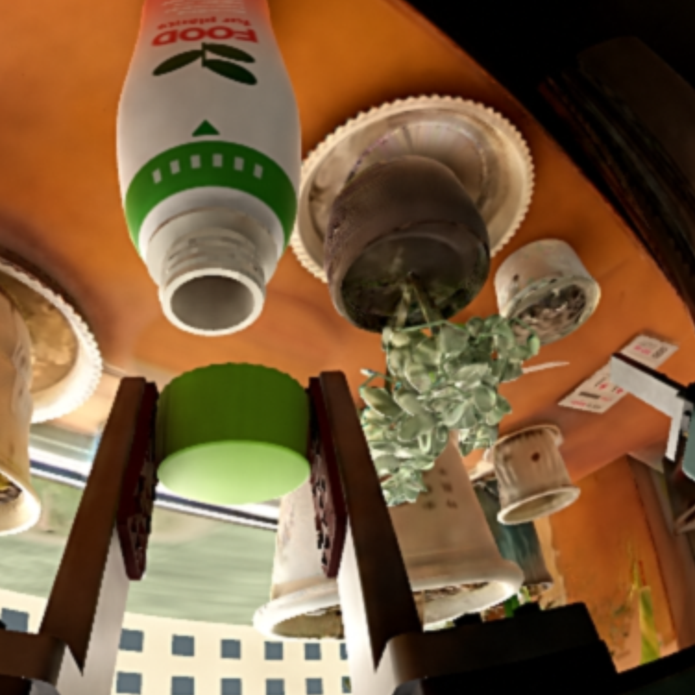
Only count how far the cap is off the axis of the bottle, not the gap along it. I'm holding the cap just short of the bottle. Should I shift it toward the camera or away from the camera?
I should shift it away from the camera.
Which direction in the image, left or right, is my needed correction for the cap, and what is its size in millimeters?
Left, 3.9 mm
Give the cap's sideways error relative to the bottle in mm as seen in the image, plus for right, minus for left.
+3.9 mm
